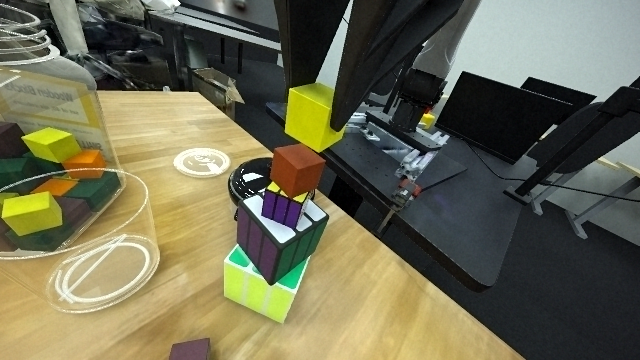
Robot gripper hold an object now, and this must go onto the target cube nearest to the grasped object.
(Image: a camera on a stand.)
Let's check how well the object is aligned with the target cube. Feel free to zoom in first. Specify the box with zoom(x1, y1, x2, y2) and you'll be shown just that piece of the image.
zoom(230, 70, 360, 200)
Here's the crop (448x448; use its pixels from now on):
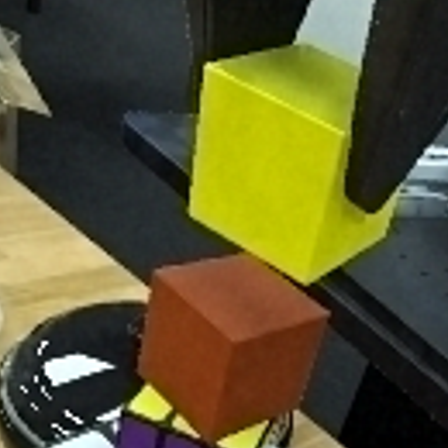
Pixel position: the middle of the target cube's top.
[243, 291]
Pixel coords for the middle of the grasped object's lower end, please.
[289, 227]
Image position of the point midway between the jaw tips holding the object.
[291, 170]
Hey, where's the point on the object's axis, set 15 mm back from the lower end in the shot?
[307, 147]
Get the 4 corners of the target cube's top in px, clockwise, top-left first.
[151, 268], [250, 250], [332, 313], [235, 341]
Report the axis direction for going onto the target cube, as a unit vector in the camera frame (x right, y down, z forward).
[-0.27, 0.78, 0.57]
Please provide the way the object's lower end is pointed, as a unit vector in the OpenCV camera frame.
[-0.21, 0.72, 0.66]
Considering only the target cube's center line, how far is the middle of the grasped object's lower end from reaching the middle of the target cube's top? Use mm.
17.9 mm
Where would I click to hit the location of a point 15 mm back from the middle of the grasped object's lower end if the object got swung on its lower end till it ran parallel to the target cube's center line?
[312, 144]
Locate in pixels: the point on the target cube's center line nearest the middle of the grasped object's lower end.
[264, 207]
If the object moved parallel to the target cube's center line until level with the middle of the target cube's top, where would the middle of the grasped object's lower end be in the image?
[266, 311]
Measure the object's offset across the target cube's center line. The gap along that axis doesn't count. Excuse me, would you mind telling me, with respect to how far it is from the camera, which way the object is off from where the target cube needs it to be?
Too near the camera
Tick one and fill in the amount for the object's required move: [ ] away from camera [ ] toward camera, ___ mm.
Away from camera, 5.4 mm
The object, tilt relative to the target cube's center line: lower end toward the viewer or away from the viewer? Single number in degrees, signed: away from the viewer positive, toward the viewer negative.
6.2
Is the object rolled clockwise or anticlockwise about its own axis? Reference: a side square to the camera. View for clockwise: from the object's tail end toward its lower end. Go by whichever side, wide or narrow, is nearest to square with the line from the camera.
Clockwise
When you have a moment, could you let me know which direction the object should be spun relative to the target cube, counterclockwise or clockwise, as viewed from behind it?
Clockwise
